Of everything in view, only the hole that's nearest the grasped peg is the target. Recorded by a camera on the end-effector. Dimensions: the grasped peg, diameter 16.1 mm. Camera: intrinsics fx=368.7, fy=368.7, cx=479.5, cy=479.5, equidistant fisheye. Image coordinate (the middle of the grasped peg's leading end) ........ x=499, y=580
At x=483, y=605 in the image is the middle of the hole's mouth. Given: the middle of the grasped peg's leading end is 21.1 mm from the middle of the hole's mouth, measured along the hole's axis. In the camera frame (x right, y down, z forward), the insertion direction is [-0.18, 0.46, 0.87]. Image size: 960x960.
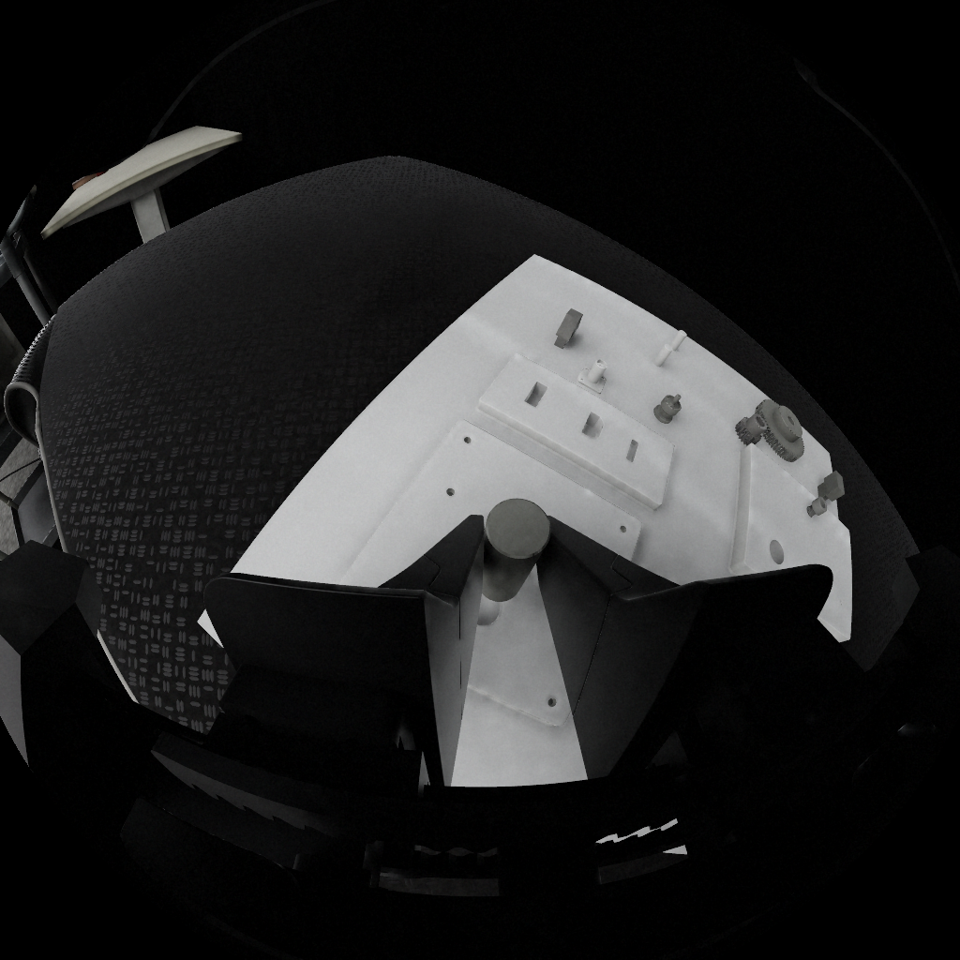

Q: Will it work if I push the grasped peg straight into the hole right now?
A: No. Swing the grasped peg's tail end 7.4 degrees right and 3.1 degrees down in the image, pivoting on its leading end. Move the grasped peg 2.1 mm left and 6.0 mm down in the image. Then guide it straight in.
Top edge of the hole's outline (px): x=483, y=584
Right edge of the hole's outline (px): x=503, y=605
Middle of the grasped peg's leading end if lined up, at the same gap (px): x=493, y=596
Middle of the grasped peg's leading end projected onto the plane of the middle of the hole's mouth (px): x=488, y=591
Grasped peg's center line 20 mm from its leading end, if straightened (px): x=513, y=567
